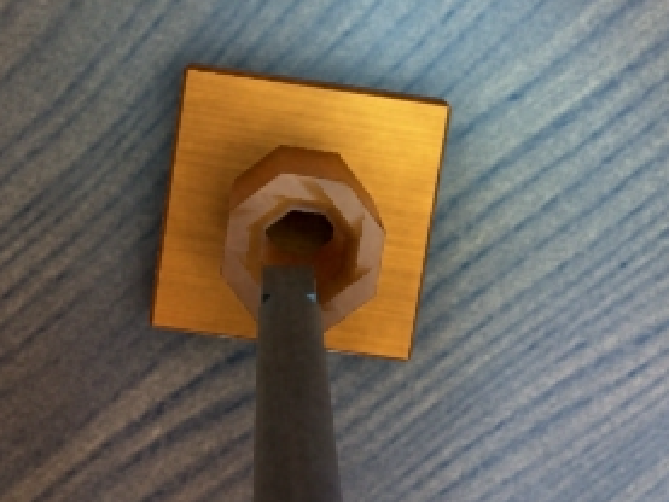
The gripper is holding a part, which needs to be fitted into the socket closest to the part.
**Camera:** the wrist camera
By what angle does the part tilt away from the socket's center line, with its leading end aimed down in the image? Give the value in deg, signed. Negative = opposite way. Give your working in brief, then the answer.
Leading end at (288, 283)
50 mm back along its center line: (294, 424)
If it were straight, that would be at (293, 397)
The difference has a component of 27.2 px down in the image
At about 8.24 px/mm, that's 27.2 / 8.24 = 3.3 mm
Its tail end leans asin(3.3 / 50) = 4° that way, so its leading end points up in the image
=> -4

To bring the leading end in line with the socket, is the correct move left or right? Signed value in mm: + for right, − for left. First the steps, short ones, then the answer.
Leading end at (288, 283), socket at (302, 253)
Gap along the axis ≈ 10.2 mm
Pushed straight in, it lands at (287, 267)
Its miss has a component of 15.6 px left
Scale that way ≈ 6.11 px/mm
Offset = 15.6 / 6.11 = 2.6 mm
=> 2.6

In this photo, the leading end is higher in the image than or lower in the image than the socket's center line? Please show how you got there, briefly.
Leading end at (288, 283), socket at (302, 253)
Gap along the axis ≈ 10.2 mm
Pushed straight in, it lands at (287, 267)
Its miss has a component of 13.1 px down in the image
Scale that way ≈ 5.97 px/mm
Offset = 13.1 / 5.97 = 2.2 mm
=> Lower

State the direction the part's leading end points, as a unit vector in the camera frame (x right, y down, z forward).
[-0.03, -0.19, 0.98]
